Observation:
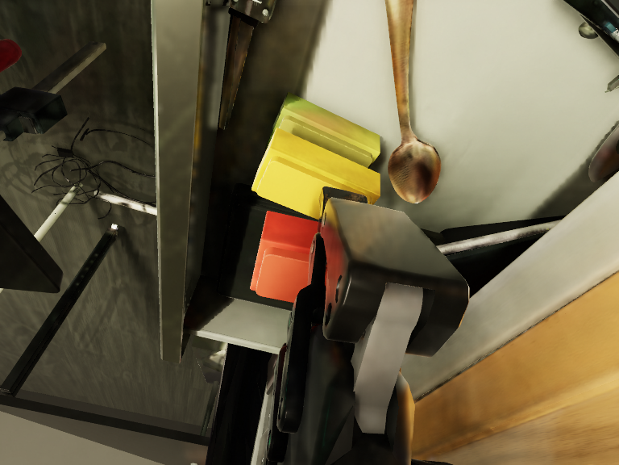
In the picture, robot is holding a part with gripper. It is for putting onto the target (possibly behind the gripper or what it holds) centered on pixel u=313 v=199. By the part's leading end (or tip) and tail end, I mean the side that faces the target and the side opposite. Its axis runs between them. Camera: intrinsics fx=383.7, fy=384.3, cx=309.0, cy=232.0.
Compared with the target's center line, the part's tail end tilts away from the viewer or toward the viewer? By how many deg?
toward, 7 degrees
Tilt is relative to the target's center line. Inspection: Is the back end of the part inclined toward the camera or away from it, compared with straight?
The back end is inclined 7° toward the camera.
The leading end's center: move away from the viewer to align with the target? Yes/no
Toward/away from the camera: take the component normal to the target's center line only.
yes
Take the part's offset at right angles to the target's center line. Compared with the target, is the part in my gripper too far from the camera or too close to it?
It's too close to the camera.
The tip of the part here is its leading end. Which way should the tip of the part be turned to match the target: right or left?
Right
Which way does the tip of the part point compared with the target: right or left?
Left
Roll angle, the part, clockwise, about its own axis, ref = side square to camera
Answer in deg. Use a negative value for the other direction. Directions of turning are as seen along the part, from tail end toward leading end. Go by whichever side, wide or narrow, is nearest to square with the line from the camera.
15
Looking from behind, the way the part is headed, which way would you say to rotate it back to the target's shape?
Clockwise.
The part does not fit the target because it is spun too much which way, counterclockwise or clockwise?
counterclockwise
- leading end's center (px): [327, 250]
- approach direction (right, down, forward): [0.12, -0.74, 0.67]
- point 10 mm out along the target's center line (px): [311, 212]
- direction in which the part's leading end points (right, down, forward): [0.05, -0.66, 0.75]
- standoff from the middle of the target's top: 35 mm
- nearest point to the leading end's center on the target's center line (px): [305, 249]
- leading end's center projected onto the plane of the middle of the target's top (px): [333, 199]
